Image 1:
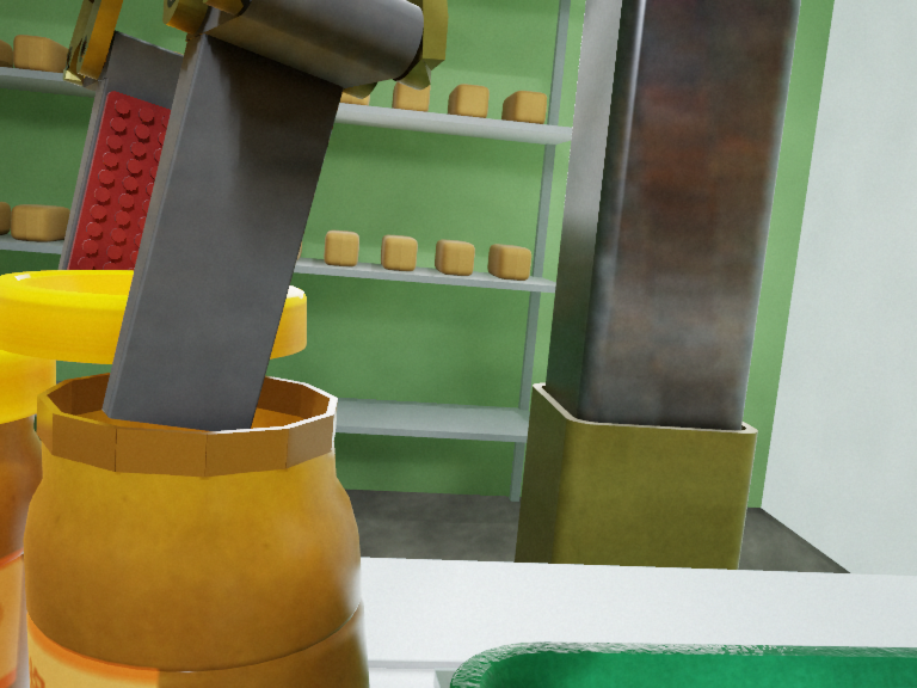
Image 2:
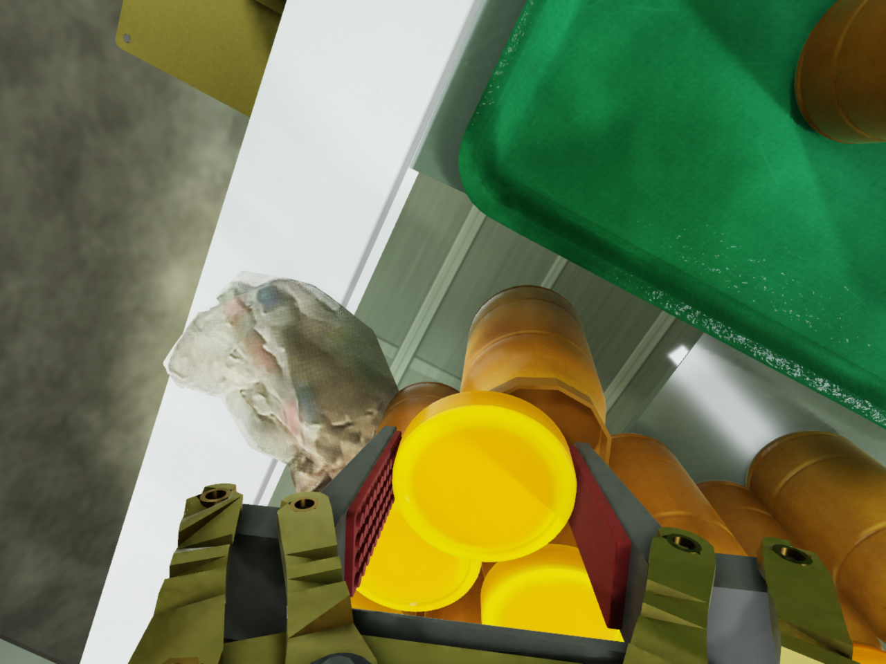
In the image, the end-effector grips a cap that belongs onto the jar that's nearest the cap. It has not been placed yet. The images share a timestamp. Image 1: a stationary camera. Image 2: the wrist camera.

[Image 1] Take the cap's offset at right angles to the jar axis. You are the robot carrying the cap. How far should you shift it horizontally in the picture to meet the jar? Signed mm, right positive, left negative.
+8.0 mm
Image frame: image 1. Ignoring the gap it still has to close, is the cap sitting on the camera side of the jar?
No
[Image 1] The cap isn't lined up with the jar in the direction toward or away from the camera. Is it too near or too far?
Too far
